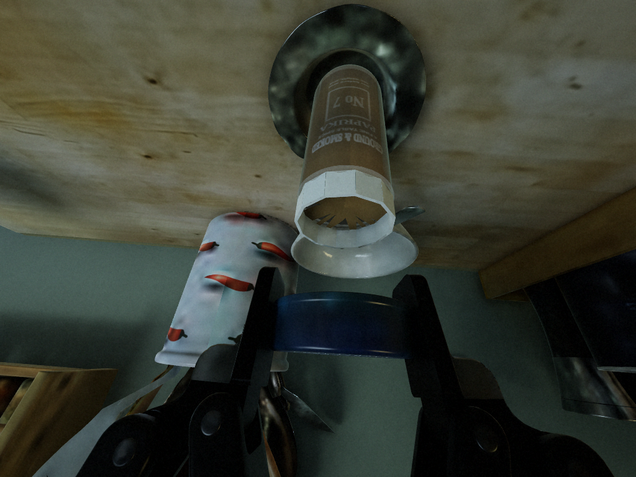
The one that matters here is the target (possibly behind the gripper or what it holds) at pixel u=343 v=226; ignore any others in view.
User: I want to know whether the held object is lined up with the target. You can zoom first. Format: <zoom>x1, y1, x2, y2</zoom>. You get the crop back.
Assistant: <zoom>240, 110, 520, 390</zoom>
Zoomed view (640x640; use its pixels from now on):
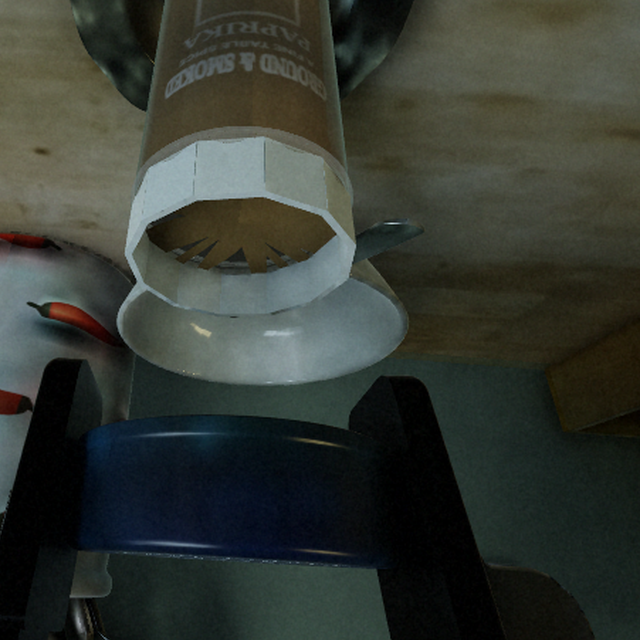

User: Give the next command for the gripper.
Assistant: Shift the held object 1.1 mm to the right and 4.2 mm toward the viewer. Then slide it straight on.
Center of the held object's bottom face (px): (228, 454)
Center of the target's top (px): (237, 266)
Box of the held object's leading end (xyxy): [78, 413, 387, 478]
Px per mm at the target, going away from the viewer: 2.7
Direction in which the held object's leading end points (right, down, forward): [0.05, -0.88, 0.48]
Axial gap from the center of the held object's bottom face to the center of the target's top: 36.2 mm
